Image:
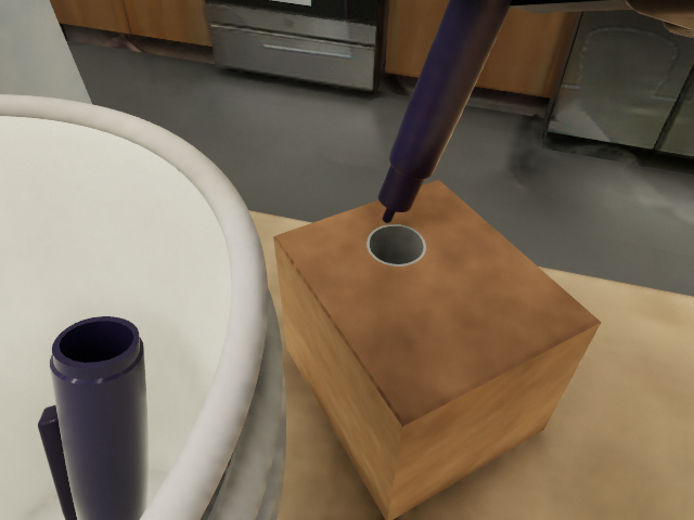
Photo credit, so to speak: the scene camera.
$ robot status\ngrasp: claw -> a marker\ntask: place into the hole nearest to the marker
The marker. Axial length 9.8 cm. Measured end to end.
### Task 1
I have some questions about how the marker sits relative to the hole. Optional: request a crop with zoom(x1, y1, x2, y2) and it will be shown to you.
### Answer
zoom(280, 100, 550, 370)
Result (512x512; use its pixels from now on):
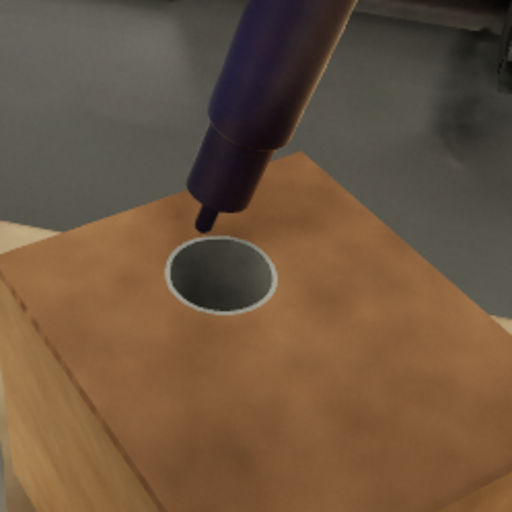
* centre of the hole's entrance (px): (221, 273)
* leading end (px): (200, 231)
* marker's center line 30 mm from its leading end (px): (280, 49)
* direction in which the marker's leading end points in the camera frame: [-0.27, 0.69, 0.67]
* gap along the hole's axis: 2 mm
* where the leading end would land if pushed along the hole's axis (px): (199, 244)

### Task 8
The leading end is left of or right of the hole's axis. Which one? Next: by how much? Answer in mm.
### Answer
left, 3 mm

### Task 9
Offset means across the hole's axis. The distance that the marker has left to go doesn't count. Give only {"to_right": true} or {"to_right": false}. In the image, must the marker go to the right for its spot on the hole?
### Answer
{"to_right": true}

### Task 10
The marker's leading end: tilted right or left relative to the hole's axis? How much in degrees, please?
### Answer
left, 15 degrees

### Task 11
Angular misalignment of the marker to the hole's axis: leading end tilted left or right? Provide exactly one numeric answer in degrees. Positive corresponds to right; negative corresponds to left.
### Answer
-15

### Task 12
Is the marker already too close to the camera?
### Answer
No

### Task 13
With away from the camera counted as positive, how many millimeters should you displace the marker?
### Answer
-6 mm
